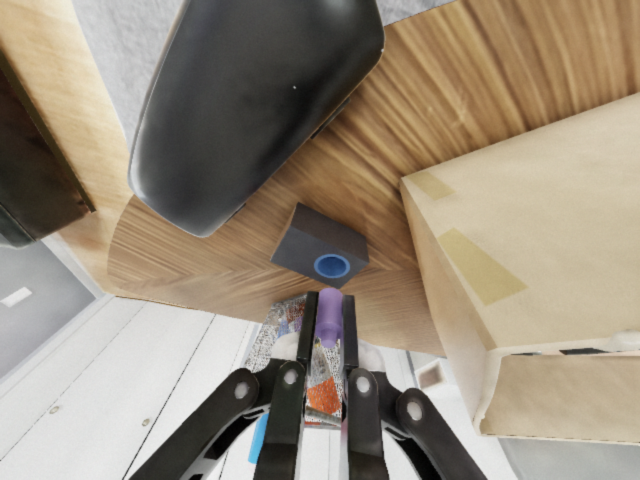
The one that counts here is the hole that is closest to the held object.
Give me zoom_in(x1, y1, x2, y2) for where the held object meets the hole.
zoom_in(260, 230, 400, 370)
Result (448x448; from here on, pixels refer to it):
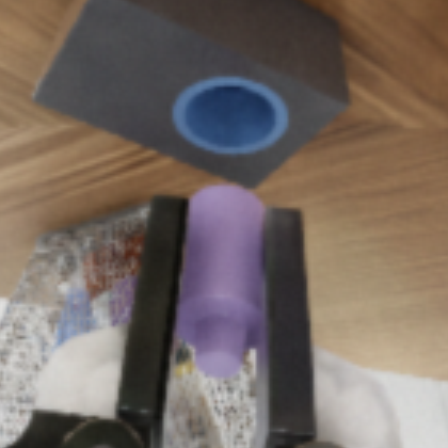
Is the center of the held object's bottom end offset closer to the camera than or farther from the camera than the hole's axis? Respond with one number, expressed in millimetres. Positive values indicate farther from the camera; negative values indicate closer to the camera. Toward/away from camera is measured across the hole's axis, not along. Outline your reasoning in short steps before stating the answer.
Leading end at (226, 211), hole at (229, 118)
Gap along the axis ≈ 24.4 mm
Pushed straight in, it lands at (229, 123)
Its miss has a component of 5.4 px farther from the camera
Scale that way ≈ 2.73 px/mm
Offset = 5.4 / 2.73 = 2.0 mm
=> 2.0
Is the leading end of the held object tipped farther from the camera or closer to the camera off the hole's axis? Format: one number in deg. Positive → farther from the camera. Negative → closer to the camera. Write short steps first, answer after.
If it were straight, the held object would be seen about 57° from end-on
It's seen about 48° from end-on
Its back end leans 57 - 48 = 9° closer to the camera, so its leading end points farther from the camera
=> 9
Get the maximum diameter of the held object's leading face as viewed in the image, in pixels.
79
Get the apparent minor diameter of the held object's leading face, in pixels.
54
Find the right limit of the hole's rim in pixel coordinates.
(276, 120)
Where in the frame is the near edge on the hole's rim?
(231, 85)
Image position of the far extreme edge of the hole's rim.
(228, 147)
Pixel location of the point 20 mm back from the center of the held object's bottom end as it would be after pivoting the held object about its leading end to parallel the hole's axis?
(222, 305)
